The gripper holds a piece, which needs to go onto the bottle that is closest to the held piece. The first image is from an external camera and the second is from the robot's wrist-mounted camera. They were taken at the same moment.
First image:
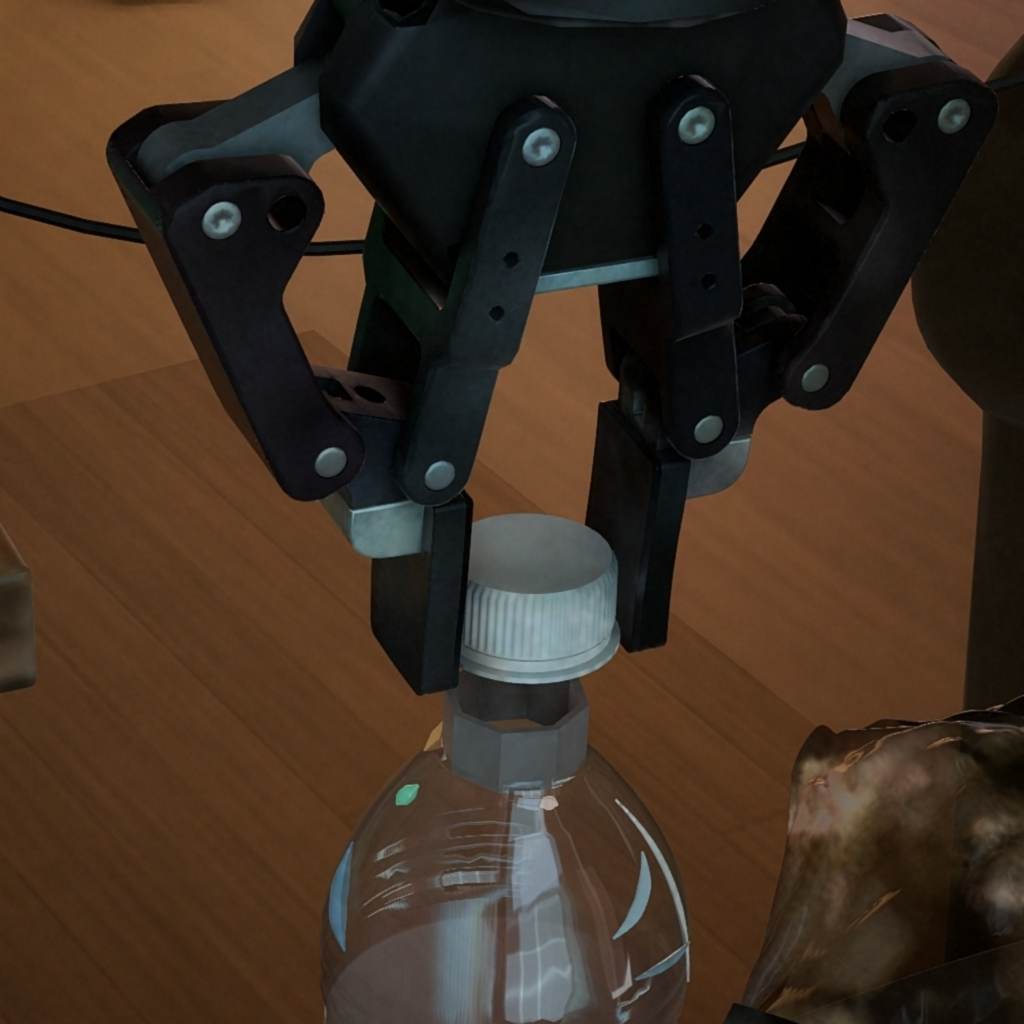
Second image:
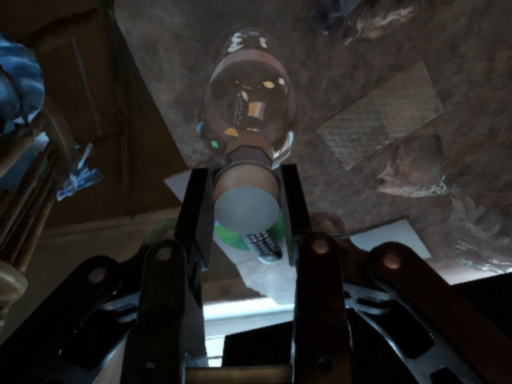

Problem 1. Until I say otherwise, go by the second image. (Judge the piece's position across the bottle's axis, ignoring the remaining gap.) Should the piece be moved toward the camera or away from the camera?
toward the camera
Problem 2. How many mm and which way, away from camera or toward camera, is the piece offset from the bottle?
3.2 mm away from the camera.
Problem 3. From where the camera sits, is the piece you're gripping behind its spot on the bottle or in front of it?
Behind
